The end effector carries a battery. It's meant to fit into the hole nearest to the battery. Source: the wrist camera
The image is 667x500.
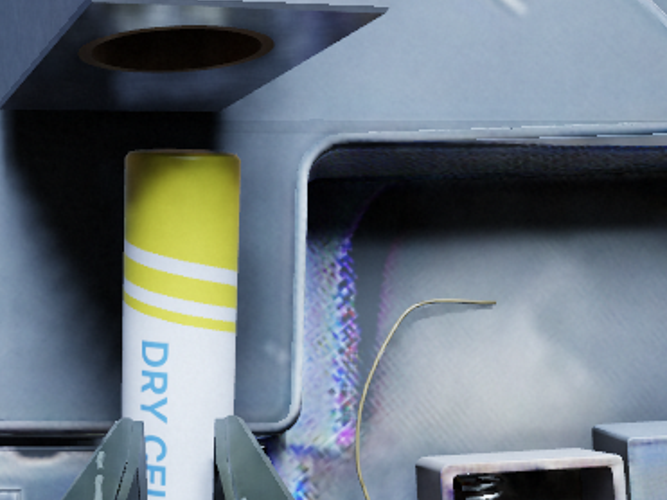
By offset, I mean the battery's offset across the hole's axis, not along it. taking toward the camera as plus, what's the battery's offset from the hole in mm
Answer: -8.3 mm
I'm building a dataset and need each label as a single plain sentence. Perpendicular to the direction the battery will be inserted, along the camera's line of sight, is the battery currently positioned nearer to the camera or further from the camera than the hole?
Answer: It is positioned further from the camera.
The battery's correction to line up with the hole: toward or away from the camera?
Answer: Toward
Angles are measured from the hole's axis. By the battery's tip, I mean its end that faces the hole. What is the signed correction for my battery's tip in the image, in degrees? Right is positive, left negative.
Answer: -4°
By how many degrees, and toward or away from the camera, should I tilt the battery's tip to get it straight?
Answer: 11 degrees, away from the camera.
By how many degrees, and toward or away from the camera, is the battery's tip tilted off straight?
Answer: 11 degrees, toward the camera.
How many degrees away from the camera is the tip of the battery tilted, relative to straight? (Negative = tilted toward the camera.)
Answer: -11°
